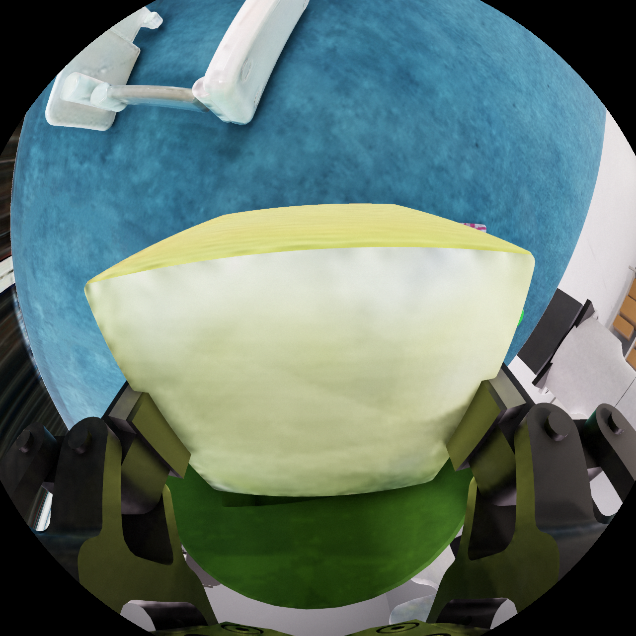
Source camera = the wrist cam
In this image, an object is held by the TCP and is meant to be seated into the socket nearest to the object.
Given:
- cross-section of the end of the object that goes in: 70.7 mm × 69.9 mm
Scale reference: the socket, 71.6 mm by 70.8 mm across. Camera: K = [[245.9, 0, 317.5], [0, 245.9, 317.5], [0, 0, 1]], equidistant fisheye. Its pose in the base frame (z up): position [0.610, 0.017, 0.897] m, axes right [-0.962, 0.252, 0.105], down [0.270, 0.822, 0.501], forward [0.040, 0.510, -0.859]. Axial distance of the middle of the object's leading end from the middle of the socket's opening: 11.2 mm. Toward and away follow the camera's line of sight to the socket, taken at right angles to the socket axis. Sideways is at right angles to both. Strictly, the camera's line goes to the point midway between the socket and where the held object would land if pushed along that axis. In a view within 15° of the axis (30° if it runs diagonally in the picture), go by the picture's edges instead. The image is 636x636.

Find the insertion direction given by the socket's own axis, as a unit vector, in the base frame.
[0.00, 1.00, 0.00]
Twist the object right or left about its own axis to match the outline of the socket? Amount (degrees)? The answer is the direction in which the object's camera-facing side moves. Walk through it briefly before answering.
Across its leading end, its midline runs from [234, 412] to [408, 403]
Matched to the socket, that would run from [233, 418] to [405, 398]
So it's rolled about 5° left
Answer: right, 5 deg
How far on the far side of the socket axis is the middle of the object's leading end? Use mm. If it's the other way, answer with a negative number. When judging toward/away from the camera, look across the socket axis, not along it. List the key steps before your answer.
Leading end at [321, 412], socket at [301, 424]
Gap along the axis ≈ 11.2 mm
Pushed straight in, it lands at [327, 426]
Its miss has a component of 13.3 px towards the camera
Scale that way ≈ 1.84 px/mm
Offset = 13.3 / 1.84 = 7.2 mm
Answer: -7.2
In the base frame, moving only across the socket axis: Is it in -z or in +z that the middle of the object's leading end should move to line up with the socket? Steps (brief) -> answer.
Move right ≈ -9.6 mm, along [-0.96, 0.00, -0.28]
Move away from the camera ≈ 7.2 mm, along [0.28, 0.00, -0.96]
z: -9.6 × -0.28 + 7.2 × -0.96 = -4.2 mm
Answer: -z
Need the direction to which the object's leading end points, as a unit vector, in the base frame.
[0.20, 0.98, 0.01]
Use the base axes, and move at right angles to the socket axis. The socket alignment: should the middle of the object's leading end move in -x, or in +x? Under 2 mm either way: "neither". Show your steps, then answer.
Move right ≈ -9.6 mm, along [-0.96, 0.00, -0.28]
Move away from the camera ≈ 7.2 mm, along [0.28, 0.00, -0.96]
x: -9.6 × -0.96 + 7.2 × 0.28 = 11.2 mm
Answer: +x
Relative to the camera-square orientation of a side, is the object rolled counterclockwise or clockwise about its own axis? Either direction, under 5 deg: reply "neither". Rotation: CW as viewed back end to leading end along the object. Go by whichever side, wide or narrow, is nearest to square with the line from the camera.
neither
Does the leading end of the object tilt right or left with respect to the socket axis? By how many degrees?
left, 11 deg
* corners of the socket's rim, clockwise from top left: [238, 385], [361, 353], [407, 476], [221, 506]
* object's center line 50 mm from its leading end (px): [311, 292]
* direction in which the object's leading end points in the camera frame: [0.06, 0.86, 0.50]
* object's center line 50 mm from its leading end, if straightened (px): [275, 300]
